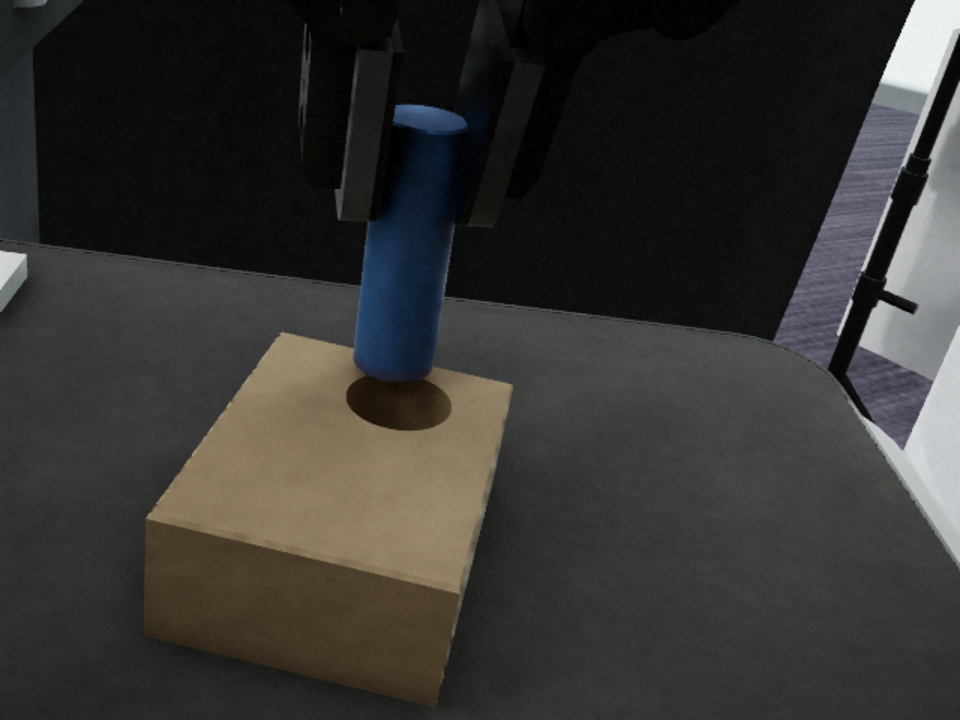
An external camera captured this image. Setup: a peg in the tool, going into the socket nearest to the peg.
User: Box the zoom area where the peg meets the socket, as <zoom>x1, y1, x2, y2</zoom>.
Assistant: <zoom>60, 60, 570, 570</zoom>
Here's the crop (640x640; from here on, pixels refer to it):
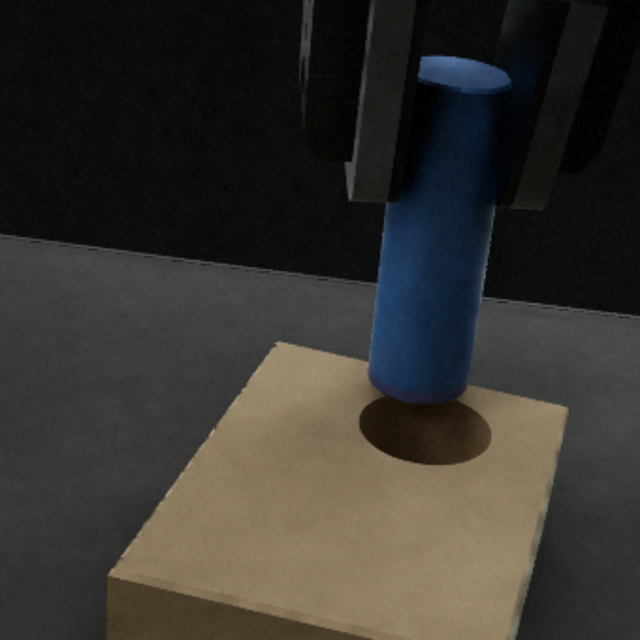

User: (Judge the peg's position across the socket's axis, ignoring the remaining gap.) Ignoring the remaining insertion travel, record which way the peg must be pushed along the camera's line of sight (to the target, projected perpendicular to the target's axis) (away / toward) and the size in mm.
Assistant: Toward, 12.0 mm

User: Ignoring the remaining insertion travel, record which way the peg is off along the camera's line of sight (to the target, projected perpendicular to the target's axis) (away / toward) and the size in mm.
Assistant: Away, 12.0 mm

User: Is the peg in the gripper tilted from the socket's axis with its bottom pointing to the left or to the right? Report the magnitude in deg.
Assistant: Right, 0.9°

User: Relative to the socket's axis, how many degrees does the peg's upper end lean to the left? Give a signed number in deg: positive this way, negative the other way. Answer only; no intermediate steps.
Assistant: 0.9

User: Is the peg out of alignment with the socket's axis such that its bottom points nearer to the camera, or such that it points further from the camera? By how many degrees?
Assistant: Nearer, 1.4°

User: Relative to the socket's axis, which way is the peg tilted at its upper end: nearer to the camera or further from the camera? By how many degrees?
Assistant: Further, 1.4°

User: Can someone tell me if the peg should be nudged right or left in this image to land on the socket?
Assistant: It should be nudged right.

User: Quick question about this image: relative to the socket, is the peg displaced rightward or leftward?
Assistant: It's displaced leftward.

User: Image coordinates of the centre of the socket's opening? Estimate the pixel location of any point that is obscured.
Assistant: (425, 427)

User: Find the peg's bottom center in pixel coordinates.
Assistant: (417, 380)

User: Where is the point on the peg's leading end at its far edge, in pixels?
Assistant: (421, 357)

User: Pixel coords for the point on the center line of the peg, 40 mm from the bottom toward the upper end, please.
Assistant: (449, 139)

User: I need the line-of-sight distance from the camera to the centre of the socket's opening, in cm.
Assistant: 19.9 cm

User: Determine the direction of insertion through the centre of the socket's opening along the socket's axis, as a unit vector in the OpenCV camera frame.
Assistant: [-0.17, 0.86, 0.48]

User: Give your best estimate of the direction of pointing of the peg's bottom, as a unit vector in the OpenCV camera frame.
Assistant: [-0.15, 0.87, 0.46]

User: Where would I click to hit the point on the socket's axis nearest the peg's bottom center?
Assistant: (426, 422)

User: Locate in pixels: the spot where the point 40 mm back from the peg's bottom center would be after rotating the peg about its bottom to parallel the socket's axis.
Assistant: (453, 142)

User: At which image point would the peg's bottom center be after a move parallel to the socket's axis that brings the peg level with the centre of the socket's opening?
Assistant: (417, 385)

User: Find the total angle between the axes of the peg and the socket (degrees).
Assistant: 1.7°
